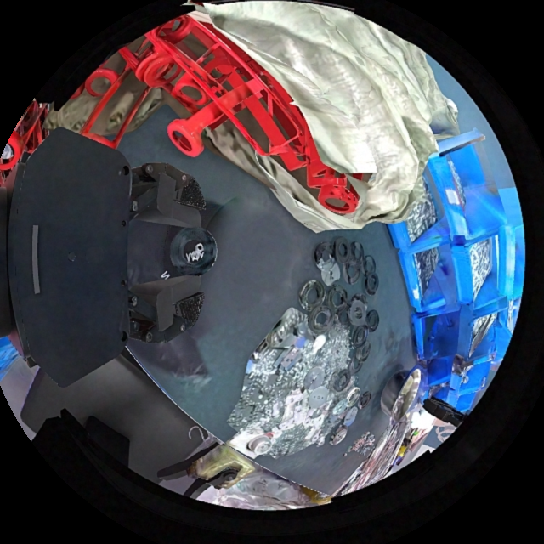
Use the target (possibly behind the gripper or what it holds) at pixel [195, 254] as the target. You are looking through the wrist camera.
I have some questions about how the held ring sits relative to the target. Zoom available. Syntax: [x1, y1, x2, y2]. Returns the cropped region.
[140, 210, 240, 310]
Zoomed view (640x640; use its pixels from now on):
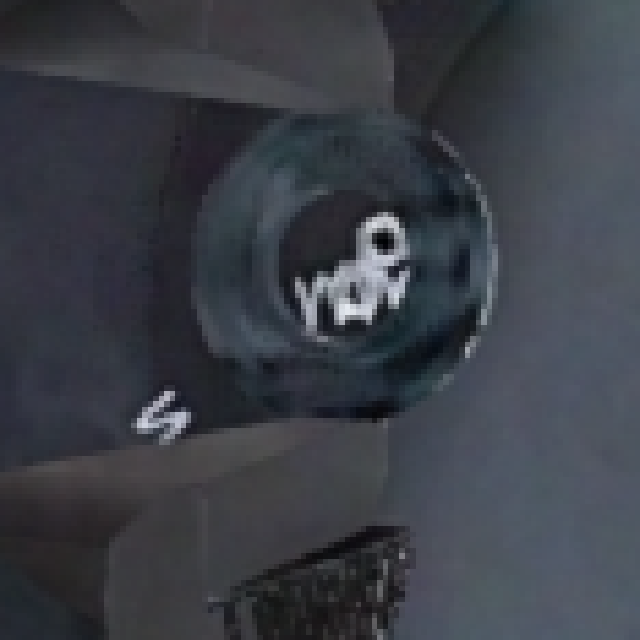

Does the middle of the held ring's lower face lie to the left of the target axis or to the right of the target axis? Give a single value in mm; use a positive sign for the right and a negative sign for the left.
-5.3

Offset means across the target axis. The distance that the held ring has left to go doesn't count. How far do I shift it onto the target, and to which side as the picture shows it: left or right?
5.3 mm to the right

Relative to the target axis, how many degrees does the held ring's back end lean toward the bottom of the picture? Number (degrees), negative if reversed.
6

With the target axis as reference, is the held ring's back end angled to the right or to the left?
left

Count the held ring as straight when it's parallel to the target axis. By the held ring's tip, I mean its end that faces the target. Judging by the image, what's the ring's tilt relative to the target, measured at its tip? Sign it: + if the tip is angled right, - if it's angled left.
27°

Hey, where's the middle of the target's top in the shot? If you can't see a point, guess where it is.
(357, 287)

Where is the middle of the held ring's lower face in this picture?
(346, 264)

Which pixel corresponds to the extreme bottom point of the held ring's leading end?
(348, 421)

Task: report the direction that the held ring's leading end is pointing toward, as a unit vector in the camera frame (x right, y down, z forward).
[-0.04, -0.08, 1.00]

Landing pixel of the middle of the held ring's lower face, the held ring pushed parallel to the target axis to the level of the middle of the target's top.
(326, 282)

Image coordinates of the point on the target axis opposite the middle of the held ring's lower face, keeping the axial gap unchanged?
(380, 269)

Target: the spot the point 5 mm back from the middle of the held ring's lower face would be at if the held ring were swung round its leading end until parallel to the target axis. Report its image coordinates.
(350, 260)

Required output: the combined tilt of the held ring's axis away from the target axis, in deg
28°
